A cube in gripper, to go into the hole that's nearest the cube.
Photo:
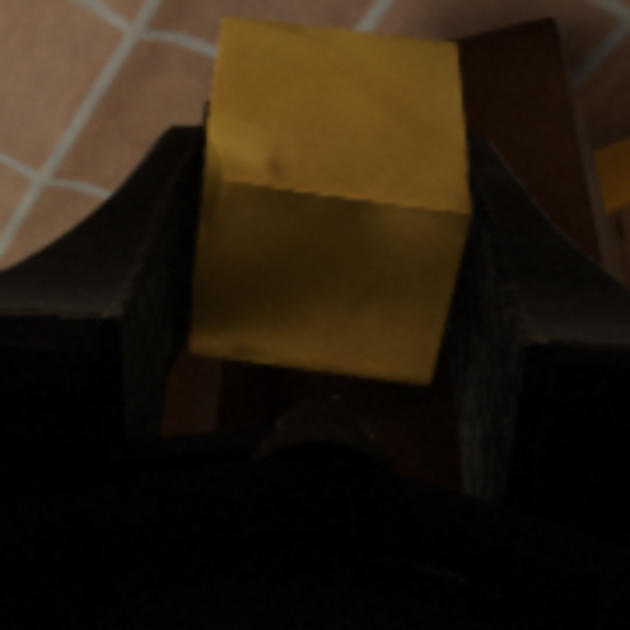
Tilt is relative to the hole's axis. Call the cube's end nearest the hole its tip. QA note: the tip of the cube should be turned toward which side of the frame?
Right
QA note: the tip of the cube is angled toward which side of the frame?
Left
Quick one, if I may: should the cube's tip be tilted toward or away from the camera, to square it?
Toward
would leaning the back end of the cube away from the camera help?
yes
